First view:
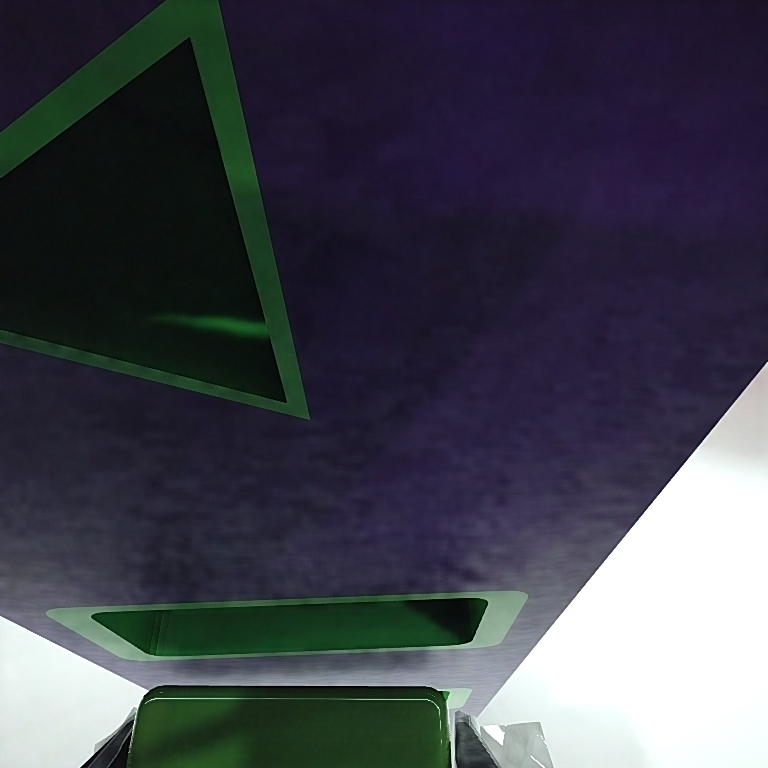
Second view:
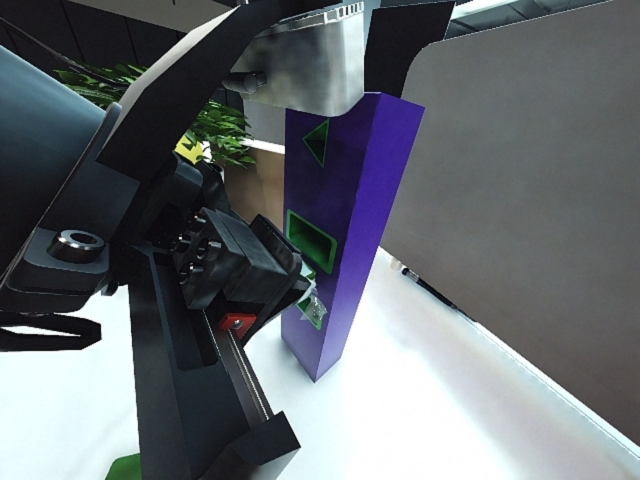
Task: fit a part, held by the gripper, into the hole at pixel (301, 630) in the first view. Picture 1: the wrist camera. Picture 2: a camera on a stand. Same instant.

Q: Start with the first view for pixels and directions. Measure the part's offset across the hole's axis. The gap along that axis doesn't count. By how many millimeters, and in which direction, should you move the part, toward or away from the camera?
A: 24 mm toward the camera
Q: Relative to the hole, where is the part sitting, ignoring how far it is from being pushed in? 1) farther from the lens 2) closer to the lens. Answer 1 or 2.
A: 1
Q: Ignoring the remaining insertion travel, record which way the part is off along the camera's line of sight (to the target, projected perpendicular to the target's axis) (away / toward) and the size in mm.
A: Away, 24 mm
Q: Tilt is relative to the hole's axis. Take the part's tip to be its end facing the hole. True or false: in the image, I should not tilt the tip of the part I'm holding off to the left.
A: False
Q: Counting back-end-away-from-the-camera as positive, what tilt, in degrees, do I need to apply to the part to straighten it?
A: -2 degrees
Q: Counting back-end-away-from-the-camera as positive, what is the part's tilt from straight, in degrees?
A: 2 degrees
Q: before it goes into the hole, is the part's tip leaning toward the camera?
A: yes
